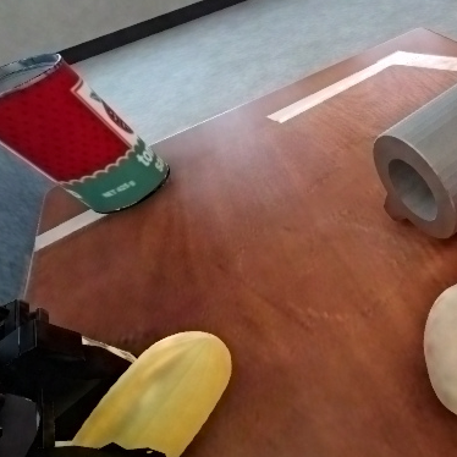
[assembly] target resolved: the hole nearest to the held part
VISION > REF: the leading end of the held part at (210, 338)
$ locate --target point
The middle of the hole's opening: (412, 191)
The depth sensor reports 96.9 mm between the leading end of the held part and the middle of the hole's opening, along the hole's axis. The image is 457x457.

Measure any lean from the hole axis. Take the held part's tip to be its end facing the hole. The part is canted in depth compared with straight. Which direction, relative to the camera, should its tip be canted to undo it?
Away from the camera
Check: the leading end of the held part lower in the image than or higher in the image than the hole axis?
higher
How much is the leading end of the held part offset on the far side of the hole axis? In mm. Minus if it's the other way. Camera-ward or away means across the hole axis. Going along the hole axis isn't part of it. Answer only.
-1.4
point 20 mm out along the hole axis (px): (378, 217)
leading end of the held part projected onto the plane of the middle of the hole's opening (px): (409, 186)
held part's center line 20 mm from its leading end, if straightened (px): (155, 380)
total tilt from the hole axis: 22°
